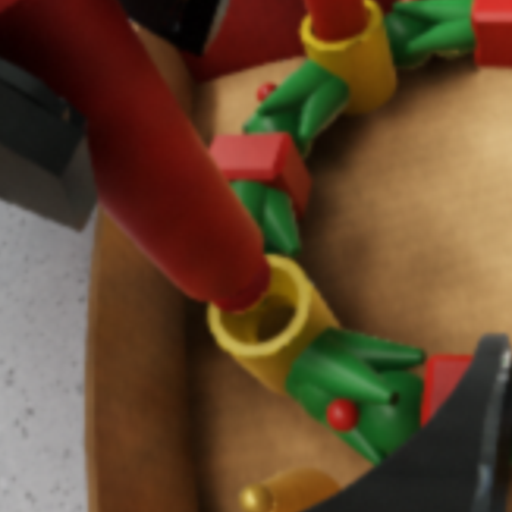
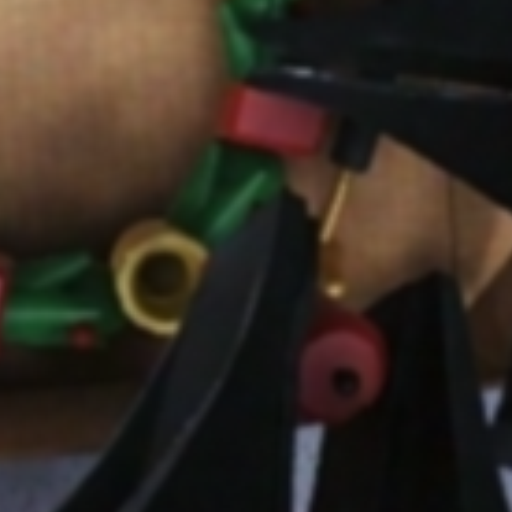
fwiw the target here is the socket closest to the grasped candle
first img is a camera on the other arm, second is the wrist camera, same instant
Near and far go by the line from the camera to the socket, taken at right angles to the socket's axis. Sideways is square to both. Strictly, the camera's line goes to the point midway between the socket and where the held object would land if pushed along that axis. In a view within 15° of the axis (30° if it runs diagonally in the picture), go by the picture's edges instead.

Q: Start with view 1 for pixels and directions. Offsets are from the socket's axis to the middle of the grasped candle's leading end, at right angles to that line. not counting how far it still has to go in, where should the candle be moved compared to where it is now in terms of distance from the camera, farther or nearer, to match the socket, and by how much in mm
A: farther, 11.4 mm
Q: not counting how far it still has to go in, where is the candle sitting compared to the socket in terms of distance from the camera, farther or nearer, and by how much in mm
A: nearer, 11.4 mm
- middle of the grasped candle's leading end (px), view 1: [242, 283]
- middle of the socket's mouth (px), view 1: [258, 303]
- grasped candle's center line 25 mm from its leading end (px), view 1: [175, 203]
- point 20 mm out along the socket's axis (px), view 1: [219, 257]
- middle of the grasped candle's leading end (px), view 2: [227, 273]
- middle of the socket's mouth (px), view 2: [168, 284]
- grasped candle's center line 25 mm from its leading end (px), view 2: [256, 300]
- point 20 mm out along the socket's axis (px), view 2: [180, 302]
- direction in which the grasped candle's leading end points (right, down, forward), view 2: [-0.14, 0.04, 0.99]
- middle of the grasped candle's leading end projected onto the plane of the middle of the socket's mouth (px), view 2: [207, 254]
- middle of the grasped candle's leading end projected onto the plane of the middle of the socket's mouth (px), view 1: [289, 339]
